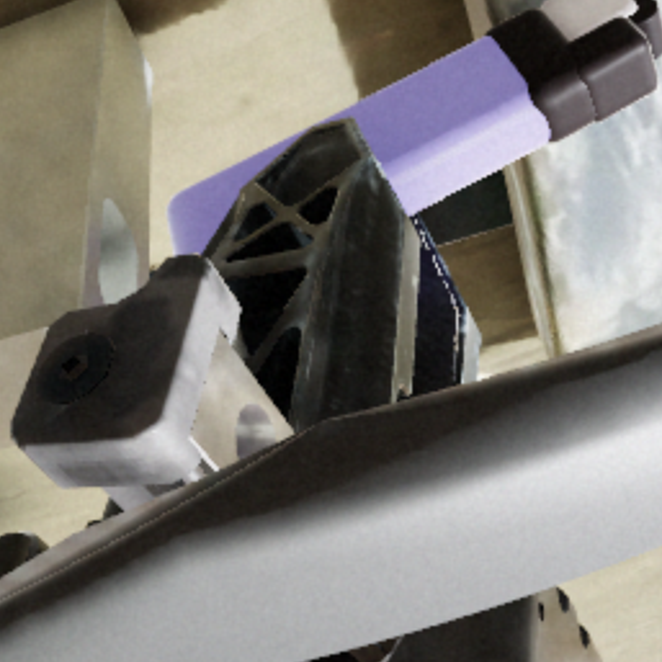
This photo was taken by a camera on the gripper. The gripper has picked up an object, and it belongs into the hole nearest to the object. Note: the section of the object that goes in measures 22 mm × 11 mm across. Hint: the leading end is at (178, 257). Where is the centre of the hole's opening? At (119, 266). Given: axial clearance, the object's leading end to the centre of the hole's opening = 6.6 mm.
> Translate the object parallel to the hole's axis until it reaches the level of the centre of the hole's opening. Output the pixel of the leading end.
(140, 269)
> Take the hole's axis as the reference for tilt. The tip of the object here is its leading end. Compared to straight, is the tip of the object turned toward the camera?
Yes
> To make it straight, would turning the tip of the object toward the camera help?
No
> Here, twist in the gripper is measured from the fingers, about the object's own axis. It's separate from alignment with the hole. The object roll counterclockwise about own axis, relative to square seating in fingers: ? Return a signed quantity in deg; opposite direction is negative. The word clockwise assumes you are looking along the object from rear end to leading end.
2
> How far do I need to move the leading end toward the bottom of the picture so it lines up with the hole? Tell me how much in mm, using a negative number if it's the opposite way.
-1.4
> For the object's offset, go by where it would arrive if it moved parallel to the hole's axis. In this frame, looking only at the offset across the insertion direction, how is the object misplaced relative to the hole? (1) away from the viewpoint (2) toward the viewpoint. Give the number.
1
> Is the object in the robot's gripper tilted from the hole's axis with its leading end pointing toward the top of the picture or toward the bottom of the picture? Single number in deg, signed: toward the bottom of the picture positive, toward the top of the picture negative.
8
